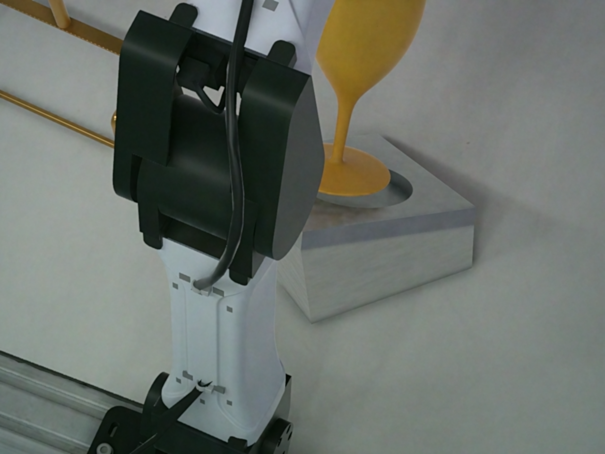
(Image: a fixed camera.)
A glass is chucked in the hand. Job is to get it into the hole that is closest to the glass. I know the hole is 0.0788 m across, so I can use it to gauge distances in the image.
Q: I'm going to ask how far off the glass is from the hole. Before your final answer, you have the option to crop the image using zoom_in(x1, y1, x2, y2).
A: zoom_in(170, 0, 460, 290)
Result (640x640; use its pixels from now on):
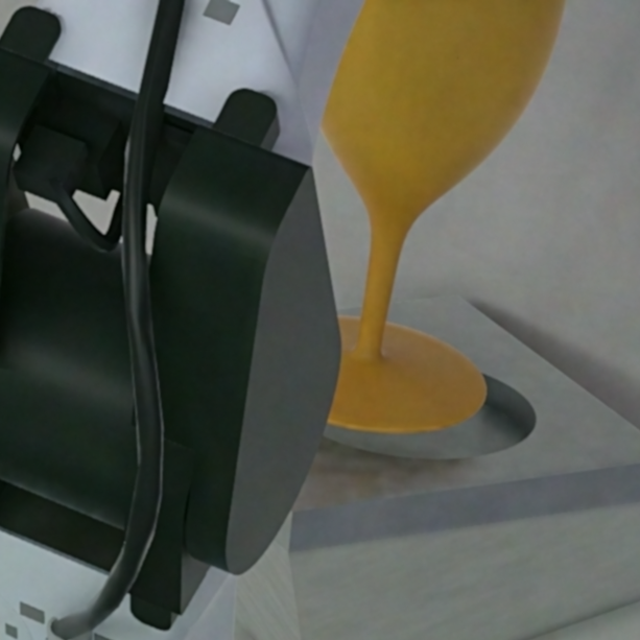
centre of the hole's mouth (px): (410, 406)
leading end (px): (363, 376)
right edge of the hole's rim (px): (536, 419)
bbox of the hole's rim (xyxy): [283, 355, 536, 458]
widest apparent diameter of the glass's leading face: 246 px
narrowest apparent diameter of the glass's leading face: 107 px
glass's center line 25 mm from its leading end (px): (376, 303)
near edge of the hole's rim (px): (405, 457)
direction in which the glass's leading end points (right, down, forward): [-0.14, 0.87, 0.46]
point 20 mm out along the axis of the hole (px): (416, 346)
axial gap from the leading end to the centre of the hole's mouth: 11 mm
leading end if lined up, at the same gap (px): (413, 373)
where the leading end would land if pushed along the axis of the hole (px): (360, 408)

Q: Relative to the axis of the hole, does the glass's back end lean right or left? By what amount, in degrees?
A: 3 degrees right

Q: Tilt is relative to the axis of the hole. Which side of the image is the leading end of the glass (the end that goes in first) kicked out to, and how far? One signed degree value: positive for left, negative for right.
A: 3°

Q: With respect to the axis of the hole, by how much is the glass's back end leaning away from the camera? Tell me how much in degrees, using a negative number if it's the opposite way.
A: -3

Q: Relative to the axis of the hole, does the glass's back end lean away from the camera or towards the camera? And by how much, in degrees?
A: 3 degrees towards

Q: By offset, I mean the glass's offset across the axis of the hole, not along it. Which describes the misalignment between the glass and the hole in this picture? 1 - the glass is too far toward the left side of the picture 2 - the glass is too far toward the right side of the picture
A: 1

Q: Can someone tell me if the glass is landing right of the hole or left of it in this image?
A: It's landing left of it.

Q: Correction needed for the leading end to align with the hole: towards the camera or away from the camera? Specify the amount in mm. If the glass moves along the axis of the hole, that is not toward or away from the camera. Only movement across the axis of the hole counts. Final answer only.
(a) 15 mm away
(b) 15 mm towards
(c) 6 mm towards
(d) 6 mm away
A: d

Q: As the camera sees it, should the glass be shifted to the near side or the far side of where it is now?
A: the far side
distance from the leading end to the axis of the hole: 16 mm
